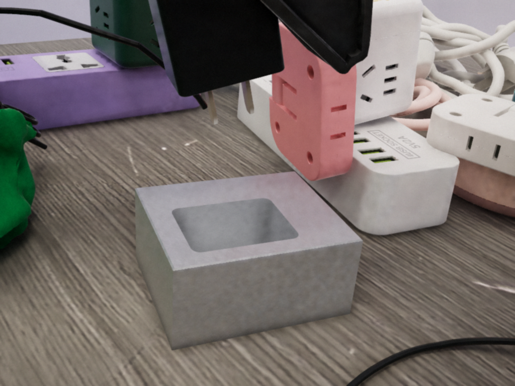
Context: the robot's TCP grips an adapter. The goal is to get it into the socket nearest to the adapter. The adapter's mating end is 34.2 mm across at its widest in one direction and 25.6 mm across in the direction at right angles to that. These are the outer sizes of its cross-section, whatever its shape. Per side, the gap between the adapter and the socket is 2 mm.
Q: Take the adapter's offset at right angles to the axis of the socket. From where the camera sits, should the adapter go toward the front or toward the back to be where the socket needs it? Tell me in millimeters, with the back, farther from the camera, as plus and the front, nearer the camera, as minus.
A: -9.3 mm
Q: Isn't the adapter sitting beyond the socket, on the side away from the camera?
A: Yes
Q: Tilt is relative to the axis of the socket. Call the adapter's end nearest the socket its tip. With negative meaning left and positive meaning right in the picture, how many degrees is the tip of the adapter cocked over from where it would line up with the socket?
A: 13°
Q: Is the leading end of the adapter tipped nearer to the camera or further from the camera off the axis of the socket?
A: Further
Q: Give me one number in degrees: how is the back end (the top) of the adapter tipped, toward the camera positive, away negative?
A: +4°
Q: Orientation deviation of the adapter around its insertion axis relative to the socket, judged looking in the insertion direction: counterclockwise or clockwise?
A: clockwise
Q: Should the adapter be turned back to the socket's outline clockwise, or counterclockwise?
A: counterclockwise
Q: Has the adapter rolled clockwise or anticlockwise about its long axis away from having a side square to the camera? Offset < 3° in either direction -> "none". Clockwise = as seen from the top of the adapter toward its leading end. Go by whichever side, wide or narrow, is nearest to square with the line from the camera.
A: Anticlockwise
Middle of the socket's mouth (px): (234,222)
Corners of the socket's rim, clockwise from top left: (169,209), (268,197), (301,237), (193,253)
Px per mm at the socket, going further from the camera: 1.5
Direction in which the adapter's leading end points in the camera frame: [0.15, 0.84, 0.52]
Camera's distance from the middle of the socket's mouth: 21.5 cm
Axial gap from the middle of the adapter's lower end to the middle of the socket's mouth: 35.3 mm
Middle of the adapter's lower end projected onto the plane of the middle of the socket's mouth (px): (227,209)
